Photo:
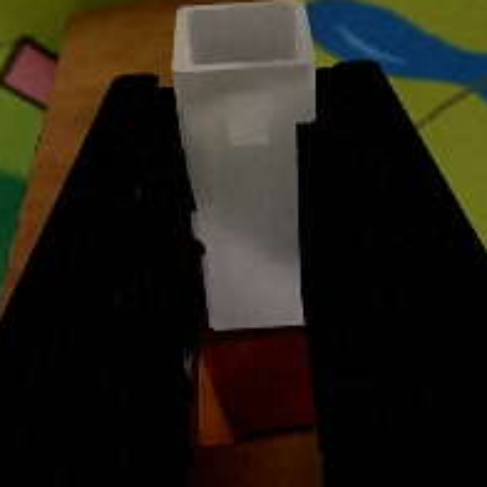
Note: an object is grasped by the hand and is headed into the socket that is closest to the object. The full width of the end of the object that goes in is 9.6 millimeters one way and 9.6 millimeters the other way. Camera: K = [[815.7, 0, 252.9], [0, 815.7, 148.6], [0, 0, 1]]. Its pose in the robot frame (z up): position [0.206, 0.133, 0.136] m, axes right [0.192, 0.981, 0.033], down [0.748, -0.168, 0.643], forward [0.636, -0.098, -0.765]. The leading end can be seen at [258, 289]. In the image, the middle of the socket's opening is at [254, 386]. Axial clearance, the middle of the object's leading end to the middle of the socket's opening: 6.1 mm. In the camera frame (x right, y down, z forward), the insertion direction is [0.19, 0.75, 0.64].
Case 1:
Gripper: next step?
Tilt the object's rear end 8.9° to the left, pivoting on its leading end. Shift the object 3 mm to the left and 5 mm toward the viewer. Then guide it straight in.
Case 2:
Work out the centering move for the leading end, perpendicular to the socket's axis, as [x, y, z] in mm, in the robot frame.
[0.0, -1.8, 5.7]
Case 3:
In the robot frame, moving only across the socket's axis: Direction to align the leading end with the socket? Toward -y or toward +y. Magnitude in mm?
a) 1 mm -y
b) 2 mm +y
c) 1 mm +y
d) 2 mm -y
d
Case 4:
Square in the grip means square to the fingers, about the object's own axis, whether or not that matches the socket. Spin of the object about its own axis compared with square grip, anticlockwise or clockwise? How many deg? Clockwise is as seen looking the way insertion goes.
anticlockwise, 0.4°
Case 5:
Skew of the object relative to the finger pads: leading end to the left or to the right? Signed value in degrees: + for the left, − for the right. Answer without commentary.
0.0
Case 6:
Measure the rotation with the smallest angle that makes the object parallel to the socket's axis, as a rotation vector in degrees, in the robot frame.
[0, 3, 8]
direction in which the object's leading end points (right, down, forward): [0.05, 0.80, 0.60]
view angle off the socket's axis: 35.0°
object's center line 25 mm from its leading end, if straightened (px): [192, 63]
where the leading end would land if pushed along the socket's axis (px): [271, 331]
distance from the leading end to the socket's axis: 6 mm
